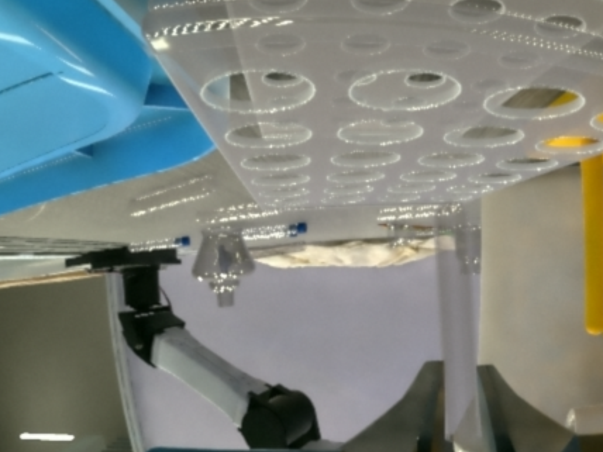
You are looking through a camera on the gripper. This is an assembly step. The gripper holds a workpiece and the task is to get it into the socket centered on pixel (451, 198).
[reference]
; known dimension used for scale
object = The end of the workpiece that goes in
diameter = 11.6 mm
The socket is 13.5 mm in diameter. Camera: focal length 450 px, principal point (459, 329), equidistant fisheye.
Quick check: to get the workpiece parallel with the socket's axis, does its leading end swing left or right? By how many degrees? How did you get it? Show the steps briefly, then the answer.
Leading end at (450, 201)
50 mm back along its center line: (458, 353)
If it were straight, that would be at (456, 351)
The difference has a component of 2.2 px right
At about 3.03 px/mm, that's 2.2 / 3.03 = 0.7 mm
Its rear end leans asin(0.7 / 50) = 1° that way, so its leading end points left
Final answer: Right, 1 degree
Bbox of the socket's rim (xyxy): [431, 195, 470, 201]
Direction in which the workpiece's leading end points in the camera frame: [-0.05, -1.00, -0.05]
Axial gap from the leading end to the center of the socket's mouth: 2.2 mm
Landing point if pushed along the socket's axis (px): (450, 194)
